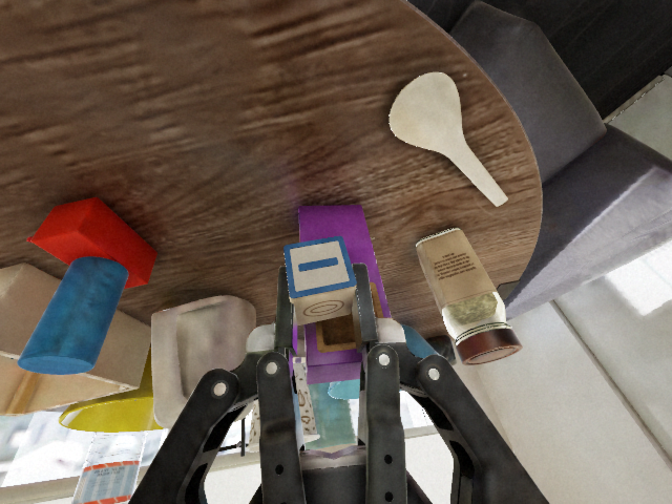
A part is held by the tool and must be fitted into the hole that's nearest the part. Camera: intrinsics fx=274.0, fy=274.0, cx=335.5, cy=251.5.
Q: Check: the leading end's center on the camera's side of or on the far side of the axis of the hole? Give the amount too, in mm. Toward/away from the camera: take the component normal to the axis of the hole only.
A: far side, 5.4 mm

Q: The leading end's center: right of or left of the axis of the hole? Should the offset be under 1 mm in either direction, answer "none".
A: left

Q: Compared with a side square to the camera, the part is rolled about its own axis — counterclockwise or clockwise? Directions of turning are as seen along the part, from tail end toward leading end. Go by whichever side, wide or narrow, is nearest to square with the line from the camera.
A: counterclockwise

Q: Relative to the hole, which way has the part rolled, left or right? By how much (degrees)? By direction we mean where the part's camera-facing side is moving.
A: right, 5 degrees

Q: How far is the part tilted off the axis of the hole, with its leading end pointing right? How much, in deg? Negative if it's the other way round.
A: 4

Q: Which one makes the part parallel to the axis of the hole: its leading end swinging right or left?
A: left

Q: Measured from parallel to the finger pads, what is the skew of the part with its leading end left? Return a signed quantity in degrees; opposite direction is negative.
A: -1
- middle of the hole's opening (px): [349, 313]
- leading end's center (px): [318, 296]
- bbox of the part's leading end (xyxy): [288, 269, 351, 327]
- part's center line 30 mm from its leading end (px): [316, 263]
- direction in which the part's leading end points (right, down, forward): [-0.02, 0.63, 0.77]
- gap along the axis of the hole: 3.5 mm
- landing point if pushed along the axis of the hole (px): [318, 299]
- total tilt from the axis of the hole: 4 degrees
